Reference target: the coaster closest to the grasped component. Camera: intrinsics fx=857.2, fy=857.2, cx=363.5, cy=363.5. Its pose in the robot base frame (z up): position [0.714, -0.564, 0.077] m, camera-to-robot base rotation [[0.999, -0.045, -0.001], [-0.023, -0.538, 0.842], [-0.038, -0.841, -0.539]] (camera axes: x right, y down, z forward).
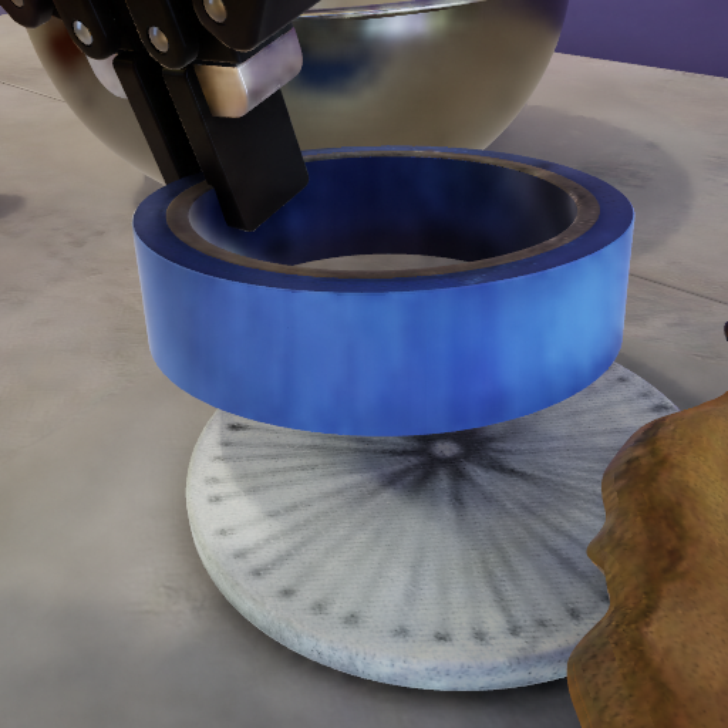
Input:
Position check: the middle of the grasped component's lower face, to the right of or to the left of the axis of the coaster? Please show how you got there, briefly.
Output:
Leading end at (384, 316), coaster at (445, 449)
Gap along the axis ≈ 21.8 mm
Pushed straight on, it lands at (386, 402)
Its miss has a component of 58.8 px to the left
Scale that way ≈ 4.77 px/mm
Offset = 58.8 / 4.77 = 12.3 mm
Answer: Left
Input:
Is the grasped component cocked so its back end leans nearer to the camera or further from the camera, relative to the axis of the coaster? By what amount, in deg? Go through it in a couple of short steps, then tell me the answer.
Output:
Leading end at (384, 316)
20 mm back along its center line: (383, 221)
If it were straight, that would be at (381, 225)
The difference has a component of 4.3 px further from the camera
At about 2.09 px/mm, that's 4.3 / 2.09 = 2.1 mm
Its back end leans asin(2.1 / 20) = 6° that way, so its leading end points nearer to the camera
Answer: Further, 6 degrees
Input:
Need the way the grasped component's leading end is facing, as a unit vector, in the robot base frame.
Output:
[-0.02, -0.10, -0.99]
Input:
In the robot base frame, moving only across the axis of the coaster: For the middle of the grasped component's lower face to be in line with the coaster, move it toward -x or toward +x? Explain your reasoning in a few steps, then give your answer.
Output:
Move to the right ≈ 12.3 mm, along [1.00, -0.07, 0.00]
Move further from the camera ≈ -16.4 mm, along [0.07, 1.00, 0.00]
x: 12.3 × 1.0 + -16.4 × 0.07 = 11.2 mm
Answer: +x
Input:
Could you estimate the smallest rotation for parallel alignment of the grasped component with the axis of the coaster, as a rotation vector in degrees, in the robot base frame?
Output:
[6, -1, 0]
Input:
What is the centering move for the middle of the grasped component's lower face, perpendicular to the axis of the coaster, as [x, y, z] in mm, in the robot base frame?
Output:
[11.2, -17.2, 0.0]
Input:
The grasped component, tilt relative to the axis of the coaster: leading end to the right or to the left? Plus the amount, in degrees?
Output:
Left, 1 degree
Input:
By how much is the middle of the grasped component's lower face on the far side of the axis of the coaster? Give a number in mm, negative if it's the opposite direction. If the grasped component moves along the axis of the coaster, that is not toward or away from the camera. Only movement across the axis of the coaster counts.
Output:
16.4
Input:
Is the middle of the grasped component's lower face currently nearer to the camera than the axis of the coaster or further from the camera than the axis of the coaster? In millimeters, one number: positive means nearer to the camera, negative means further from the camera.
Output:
-16.4
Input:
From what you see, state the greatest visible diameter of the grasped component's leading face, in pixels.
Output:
471 px
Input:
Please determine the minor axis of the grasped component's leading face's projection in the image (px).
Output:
194 px
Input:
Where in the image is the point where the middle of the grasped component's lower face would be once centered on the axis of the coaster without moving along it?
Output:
(447, 358)
